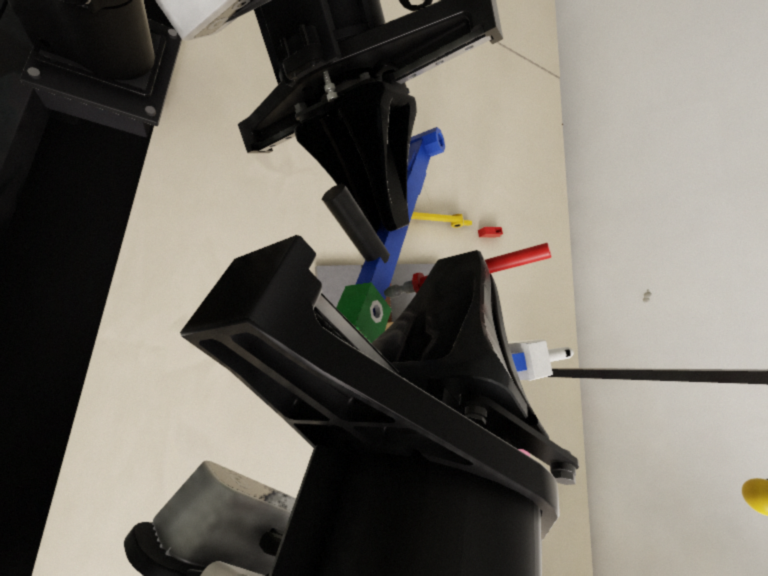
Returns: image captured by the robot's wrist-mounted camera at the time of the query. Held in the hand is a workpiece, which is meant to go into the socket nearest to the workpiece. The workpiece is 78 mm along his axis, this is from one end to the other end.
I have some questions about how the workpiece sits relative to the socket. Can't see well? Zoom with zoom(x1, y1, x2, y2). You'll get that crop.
zoom(350, 260, 450, 360)
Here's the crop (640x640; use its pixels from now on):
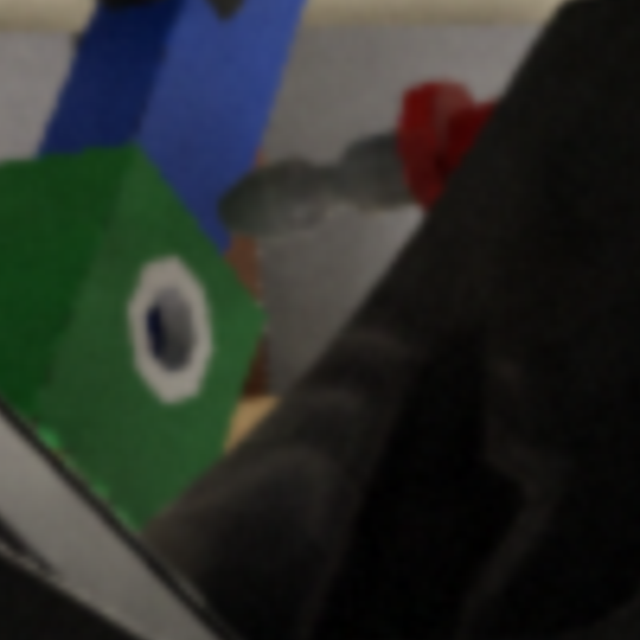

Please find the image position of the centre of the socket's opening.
[170, 329]

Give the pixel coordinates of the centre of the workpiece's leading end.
[225, 214]

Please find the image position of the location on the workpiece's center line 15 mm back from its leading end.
[391, 171]

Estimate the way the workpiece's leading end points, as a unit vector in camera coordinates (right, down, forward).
[-0.84, 0.23, 0.49]

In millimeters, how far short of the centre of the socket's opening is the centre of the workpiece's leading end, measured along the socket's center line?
3.2 mm

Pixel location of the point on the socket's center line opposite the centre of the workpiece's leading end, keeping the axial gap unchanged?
[204, 326]

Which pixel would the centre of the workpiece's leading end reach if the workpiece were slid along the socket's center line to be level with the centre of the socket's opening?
[191, 218]

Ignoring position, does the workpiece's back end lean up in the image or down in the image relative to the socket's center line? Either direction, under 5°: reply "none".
Up

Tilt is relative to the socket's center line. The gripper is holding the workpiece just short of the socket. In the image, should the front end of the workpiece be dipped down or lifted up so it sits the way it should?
up

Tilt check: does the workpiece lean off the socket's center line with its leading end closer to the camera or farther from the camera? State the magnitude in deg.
Closer, 1°

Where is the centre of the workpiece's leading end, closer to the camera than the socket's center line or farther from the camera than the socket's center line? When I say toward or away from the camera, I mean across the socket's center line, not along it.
Farther

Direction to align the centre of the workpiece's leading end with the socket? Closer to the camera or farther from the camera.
Closer
